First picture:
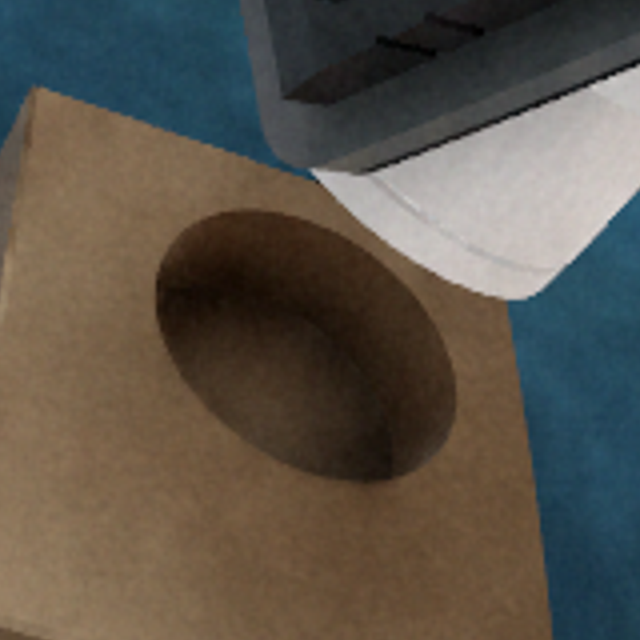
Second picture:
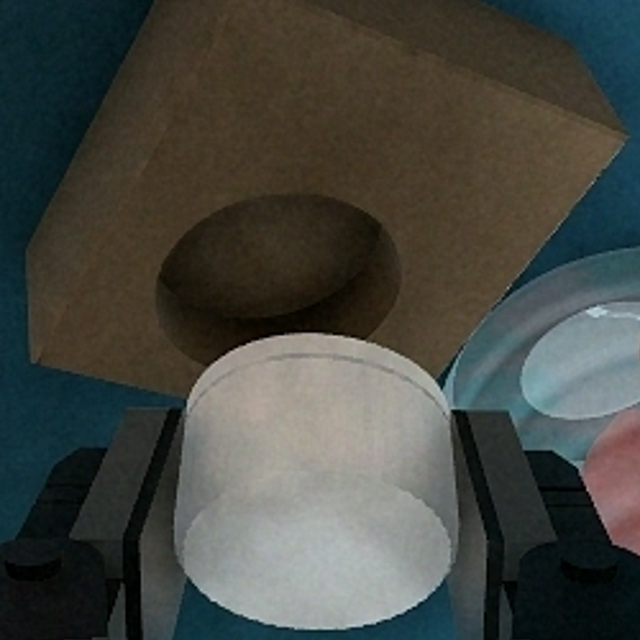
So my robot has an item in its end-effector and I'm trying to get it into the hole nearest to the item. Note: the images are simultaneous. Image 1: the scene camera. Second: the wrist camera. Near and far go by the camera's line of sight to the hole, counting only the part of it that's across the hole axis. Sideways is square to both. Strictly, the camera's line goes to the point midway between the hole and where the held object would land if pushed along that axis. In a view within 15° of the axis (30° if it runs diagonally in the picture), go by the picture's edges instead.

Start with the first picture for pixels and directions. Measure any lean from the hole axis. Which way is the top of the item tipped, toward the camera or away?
away

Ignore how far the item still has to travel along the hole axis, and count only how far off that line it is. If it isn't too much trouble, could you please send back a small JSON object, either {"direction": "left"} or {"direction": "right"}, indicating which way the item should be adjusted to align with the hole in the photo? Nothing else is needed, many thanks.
{"direction": "right"}

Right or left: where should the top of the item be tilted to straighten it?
left

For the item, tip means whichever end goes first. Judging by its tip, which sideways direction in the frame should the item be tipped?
Right

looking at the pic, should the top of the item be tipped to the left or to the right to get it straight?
left
